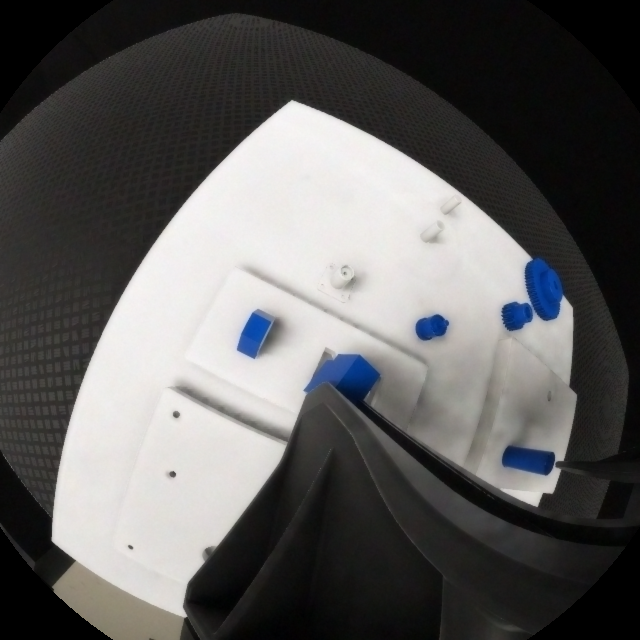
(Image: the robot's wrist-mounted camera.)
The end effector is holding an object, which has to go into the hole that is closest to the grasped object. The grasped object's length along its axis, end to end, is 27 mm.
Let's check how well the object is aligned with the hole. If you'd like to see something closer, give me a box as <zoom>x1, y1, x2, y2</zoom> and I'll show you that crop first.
<zoom>260, 310, 390, 440</zoom>
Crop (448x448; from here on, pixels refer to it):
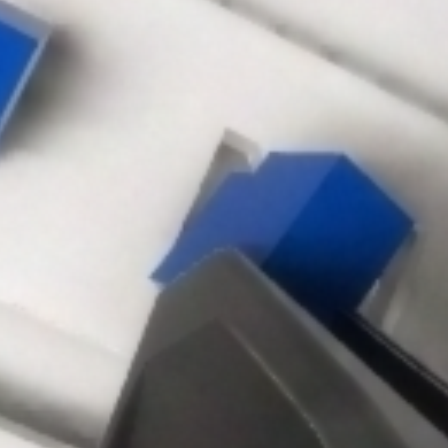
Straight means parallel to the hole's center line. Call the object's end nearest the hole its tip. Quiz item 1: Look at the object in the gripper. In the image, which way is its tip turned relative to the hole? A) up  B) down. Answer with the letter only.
A
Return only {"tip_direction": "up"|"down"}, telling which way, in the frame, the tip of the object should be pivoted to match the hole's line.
{"tip_direction": "down"}
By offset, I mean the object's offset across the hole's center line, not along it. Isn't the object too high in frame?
No
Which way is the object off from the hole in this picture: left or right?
left
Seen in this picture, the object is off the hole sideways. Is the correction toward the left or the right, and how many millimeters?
Toward the right, 4.9 mm
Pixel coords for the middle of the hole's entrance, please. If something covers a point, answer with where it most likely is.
[232, 205]
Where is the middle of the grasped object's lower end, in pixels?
[214, 244]
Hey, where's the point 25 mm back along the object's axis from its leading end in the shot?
[314, 269]
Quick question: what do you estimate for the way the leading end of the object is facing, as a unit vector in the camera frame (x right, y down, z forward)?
[-0.39, 0.11, 0.91]
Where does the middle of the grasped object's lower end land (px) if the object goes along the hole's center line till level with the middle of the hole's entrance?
[197, 243]
